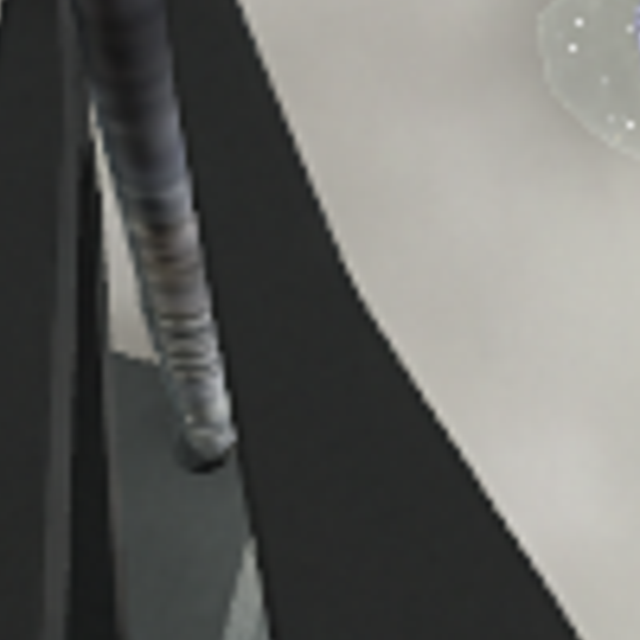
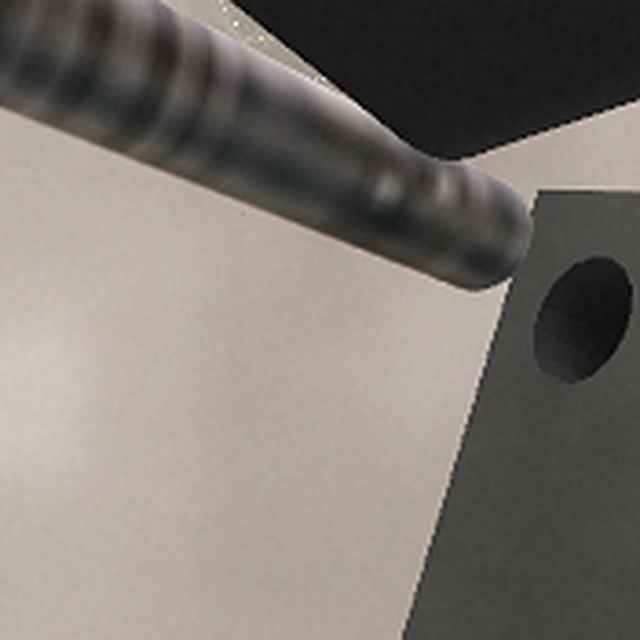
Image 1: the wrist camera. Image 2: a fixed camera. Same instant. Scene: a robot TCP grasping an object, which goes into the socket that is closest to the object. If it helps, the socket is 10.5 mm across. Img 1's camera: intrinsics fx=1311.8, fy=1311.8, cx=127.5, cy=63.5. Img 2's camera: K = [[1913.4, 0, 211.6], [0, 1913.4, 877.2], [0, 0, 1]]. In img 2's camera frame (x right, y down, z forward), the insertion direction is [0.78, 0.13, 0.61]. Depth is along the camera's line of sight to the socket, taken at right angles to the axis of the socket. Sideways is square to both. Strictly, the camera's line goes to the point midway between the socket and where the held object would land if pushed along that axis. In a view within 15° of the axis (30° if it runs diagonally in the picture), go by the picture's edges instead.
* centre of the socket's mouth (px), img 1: (201,439)
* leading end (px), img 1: (211,426)
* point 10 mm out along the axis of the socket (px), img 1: (196,420)
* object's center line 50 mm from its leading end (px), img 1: (181,283)
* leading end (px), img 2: (501,244)
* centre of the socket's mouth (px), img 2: (581,320)
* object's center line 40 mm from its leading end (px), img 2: (72,49)
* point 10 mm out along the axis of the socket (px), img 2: (499,282)
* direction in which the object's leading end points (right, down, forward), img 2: [0.80, 0.13, 0.58]
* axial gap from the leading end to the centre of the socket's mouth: 11.4 mm
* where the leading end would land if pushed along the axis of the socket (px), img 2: (595,289)
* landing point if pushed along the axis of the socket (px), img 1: (216,447)
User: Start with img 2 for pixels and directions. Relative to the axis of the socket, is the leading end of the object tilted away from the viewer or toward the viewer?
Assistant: toward
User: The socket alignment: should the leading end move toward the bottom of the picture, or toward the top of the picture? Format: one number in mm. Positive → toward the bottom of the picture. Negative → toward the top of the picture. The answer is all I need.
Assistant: +2.7
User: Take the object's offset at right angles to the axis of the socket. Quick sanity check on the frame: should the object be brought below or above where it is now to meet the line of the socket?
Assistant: Below
